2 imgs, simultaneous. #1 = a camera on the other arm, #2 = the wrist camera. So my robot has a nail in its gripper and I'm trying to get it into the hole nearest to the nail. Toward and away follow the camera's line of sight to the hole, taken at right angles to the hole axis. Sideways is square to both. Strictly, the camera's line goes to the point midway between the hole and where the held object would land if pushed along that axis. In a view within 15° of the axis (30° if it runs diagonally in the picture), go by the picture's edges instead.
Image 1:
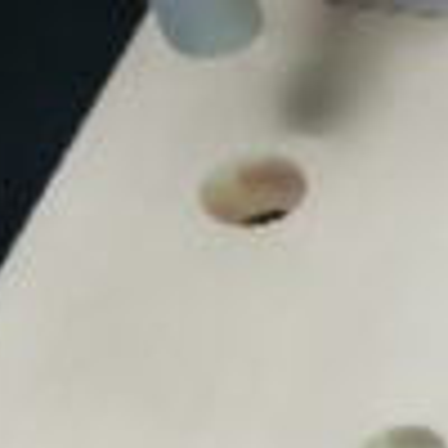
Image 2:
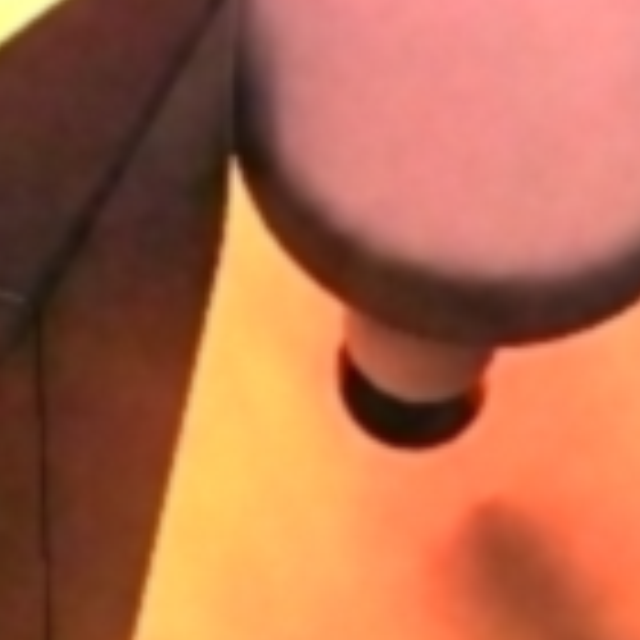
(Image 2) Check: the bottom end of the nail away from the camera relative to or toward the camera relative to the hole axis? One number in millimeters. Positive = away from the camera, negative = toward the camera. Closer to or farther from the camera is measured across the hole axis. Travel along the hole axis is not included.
-4
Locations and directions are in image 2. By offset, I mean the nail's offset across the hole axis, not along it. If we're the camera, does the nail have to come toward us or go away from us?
away from us
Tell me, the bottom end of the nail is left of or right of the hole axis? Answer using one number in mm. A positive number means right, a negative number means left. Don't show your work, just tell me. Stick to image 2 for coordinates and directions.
1
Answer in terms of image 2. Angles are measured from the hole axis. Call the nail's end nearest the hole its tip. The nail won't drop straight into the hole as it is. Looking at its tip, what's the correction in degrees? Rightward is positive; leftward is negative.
+4°
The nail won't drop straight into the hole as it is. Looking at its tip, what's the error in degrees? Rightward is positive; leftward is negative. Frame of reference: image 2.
-4°
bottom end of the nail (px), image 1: (216, 27)
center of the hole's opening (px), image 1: (253, 189)
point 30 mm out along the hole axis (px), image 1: (191, 26)
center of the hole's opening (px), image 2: (412, 370)
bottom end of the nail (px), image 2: (420, 322)
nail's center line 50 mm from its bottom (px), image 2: (483, 67)
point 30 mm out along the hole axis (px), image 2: (412, 269)
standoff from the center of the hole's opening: 27 mm
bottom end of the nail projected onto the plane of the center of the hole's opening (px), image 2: (419, 408)
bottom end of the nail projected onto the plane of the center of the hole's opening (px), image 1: (270, 174)
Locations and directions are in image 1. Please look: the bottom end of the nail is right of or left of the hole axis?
right
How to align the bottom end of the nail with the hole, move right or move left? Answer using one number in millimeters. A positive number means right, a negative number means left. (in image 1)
-3
